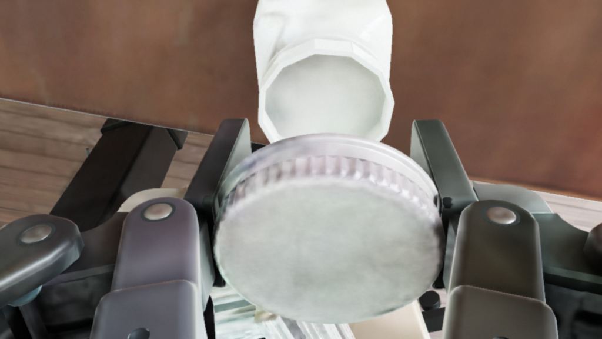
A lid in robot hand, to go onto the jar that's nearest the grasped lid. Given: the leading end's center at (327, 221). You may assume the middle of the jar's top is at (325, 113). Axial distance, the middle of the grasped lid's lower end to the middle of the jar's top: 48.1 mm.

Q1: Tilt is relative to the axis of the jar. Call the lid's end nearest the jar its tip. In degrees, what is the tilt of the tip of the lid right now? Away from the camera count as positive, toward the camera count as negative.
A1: -4°
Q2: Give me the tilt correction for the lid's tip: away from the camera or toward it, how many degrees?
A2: Away from the camera, 4°
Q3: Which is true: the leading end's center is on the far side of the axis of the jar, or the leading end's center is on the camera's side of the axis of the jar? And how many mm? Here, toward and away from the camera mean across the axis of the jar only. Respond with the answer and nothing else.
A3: 4 mm to the camera's side
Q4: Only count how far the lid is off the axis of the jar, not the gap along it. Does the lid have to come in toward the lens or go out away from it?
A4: out
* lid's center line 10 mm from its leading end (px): (327, 261)
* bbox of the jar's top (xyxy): [257, 48, 393, 167]
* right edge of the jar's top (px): (393, 109)
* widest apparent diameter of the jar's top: 136 px
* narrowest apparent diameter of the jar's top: 118 px
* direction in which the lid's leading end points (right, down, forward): [0.04, -0.66, 0.75]
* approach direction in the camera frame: [0.02, -0.61, 0.80]
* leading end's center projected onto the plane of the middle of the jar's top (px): (322, 101)
